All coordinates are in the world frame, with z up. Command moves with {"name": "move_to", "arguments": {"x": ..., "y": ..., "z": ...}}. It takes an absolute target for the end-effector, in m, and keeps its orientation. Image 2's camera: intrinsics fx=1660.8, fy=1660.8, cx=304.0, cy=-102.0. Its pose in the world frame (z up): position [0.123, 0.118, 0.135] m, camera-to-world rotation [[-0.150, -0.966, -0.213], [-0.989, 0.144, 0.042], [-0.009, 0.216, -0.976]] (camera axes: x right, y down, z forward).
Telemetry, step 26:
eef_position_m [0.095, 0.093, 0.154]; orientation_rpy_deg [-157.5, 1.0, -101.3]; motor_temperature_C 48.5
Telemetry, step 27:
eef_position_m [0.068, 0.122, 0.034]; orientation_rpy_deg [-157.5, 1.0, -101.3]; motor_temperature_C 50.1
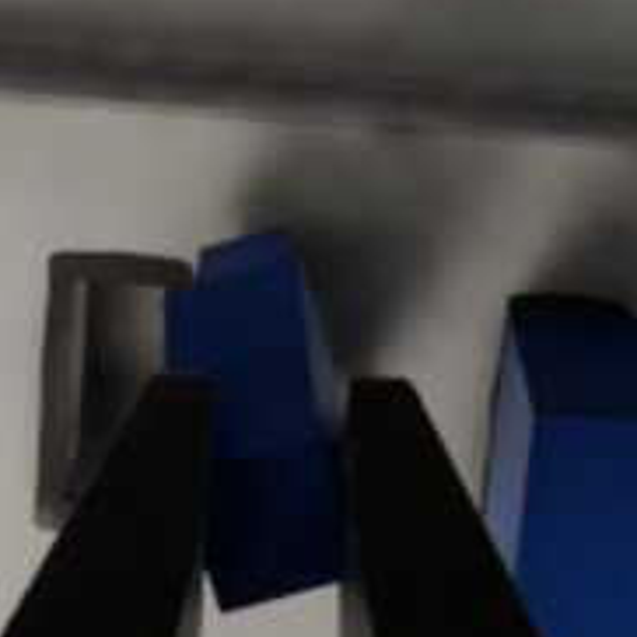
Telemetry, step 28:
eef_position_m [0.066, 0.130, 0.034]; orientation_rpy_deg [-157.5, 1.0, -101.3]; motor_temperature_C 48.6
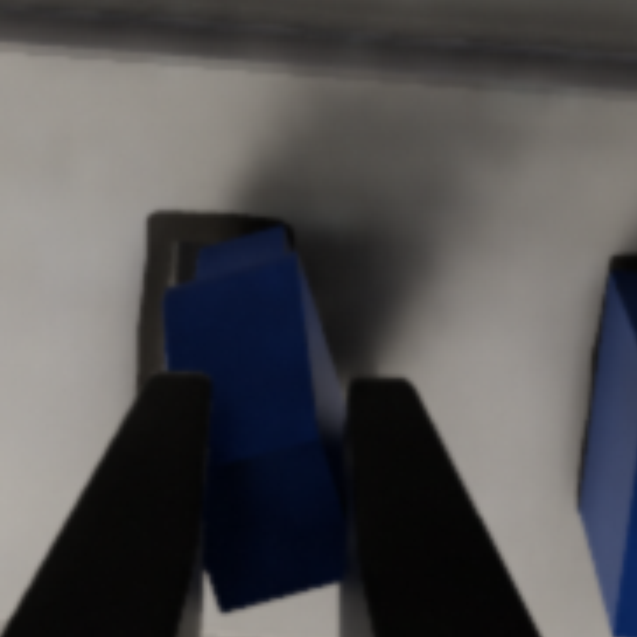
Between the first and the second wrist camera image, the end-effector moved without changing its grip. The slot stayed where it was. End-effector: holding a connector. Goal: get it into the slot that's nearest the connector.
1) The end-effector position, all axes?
[0.066, 0.130, 0.034]
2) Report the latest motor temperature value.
48.6 C
